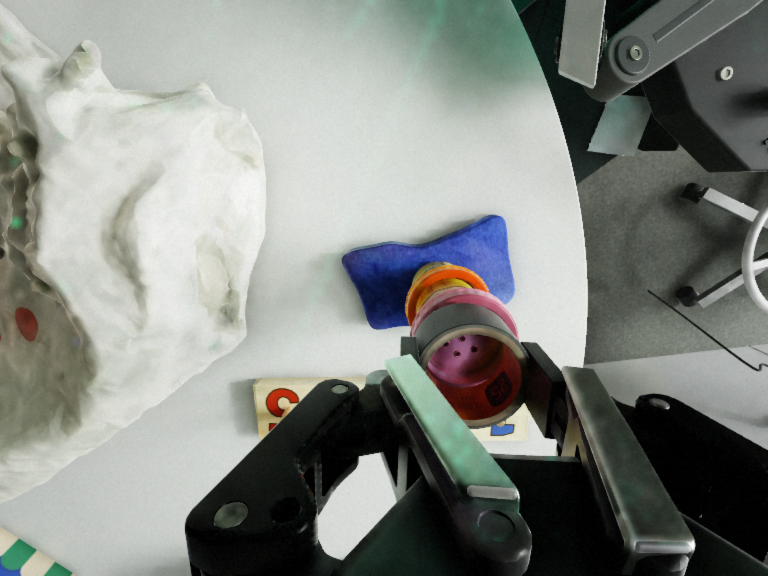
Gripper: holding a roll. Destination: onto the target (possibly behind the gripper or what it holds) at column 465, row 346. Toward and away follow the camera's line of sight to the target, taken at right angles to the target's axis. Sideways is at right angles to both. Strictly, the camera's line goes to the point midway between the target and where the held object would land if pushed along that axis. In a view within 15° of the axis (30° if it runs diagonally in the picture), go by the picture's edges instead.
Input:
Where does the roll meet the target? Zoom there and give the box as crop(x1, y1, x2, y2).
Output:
crop(320, 240, 550, 470)
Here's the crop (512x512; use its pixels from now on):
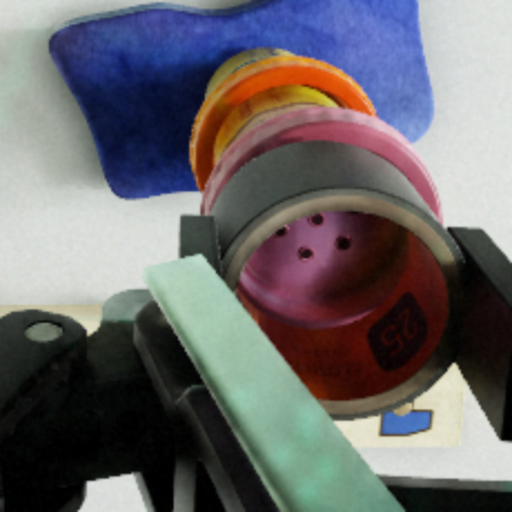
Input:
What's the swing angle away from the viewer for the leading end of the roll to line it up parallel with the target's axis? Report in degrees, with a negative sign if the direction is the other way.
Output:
-1
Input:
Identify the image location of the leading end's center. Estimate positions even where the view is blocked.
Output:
[316, 246]
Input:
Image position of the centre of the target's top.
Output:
[324, 236]
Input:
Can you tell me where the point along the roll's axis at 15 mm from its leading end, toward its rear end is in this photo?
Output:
[329, 280]
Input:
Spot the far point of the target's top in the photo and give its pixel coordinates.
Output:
[368, 332]
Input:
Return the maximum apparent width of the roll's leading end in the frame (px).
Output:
226
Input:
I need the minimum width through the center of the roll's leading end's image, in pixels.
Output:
205
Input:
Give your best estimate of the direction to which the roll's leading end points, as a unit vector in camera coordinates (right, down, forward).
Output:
[0.03, -0.26, 0.96]
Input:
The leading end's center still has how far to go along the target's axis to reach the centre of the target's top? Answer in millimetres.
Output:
3 mm
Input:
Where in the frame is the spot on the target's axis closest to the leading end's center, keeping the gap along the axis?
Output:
[327, 241]
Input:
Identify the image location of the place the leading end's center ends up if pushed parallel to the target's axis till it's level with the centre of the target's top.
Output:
[314, 240]
